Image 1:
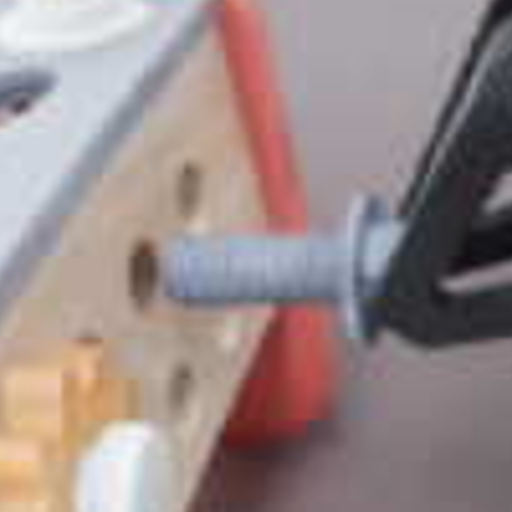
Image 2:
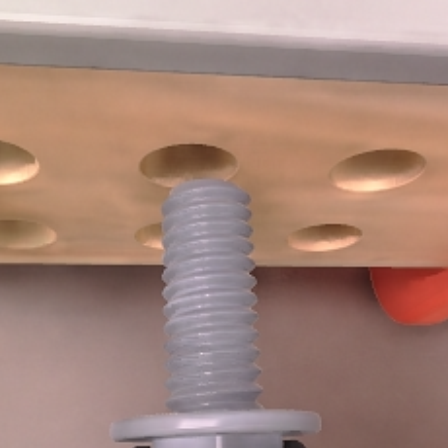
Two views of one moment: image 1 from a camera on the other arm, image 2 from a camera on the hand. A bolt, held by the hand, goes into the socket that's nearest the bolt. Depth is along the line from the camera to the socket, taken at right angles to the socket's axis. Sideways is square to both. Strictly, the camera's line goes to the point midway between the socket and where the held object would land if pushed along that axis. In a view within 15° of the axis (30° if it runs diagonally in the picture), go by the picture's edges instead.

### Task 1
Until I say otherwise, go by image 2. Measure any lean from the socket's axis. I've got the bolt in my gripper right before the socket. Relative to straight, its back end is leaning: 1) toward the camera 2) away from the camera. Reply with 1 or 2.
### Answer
2
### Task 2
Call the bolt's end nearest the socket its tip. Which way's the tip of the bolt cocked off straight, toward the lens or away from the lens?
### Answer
Toward
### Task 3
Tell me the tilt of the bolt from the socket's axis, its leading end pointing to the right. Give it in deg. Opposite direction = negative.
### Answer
0
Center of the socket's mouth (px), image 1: [145, 279]
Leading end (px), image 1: [172, 269]
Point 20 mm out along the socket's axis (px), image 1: [239, 273]
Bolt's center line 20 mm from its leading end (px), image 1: [268, 267]
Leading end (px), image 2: [208, 192]
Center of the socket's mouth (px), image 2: [188, 167]
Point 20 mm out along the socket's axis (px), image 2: [191, 274]
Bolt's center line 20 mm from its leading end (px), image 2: [213, 303]
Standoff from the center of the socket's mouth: 4.8 mm
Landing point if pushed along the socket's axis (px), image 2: [207, 168]
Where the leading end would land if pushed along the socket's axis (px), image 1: [150, 271]
